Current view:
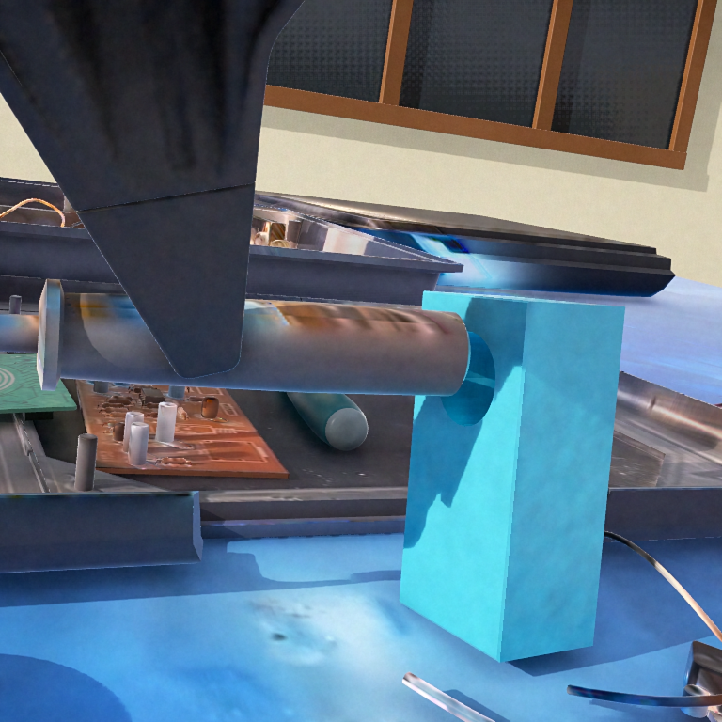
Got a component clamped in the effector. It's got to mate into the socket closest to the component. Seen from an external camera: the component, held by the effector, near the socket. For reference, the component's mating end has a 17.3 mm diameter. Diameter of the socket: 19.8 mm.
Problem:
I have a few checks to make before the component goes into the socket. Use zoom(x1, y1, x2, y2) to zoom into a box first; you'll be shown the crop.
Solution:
zoom(190, 220, 580, 610)
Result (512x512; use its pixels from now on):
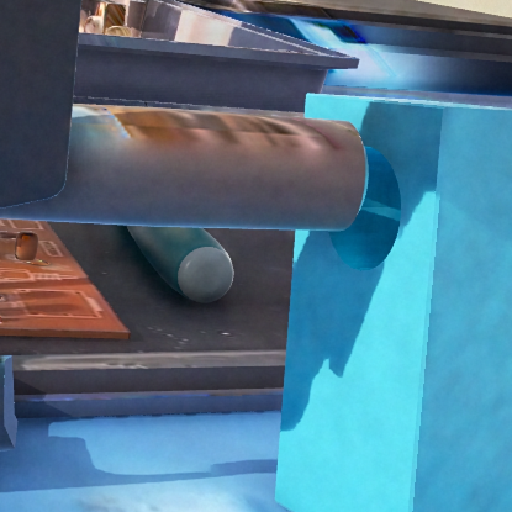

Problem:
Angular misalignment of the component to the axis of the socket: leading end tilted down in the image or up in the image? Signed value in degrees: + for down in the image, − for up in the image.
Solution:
1

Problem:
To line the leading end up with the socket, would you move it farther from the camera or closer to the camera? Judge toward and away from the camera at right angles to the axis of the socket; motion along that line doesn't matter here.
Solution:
farther

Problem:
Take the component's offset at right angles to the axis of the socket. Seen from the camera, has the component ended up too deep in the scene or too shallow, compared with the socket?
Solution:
Too shallow

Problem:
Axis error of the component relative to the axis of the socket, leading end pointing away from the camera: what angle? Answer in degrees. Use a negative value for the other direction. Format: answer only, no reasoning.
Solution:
-12
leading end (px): (350, 176)
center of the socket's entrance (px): (361, 208)
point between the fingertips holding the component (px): (3, 179)
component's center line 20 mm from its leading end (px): (229, 170)
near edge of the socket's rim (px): (401, 209)
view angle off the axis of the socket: 53°
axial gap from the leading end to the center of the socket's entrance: 5 mm
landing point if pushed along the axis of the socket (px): (374, 176)
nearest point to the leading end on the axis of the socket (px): (337, 208)
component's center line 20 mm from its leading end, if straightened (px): (240, 173)
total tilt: 12°
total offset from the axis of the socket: 6 mm
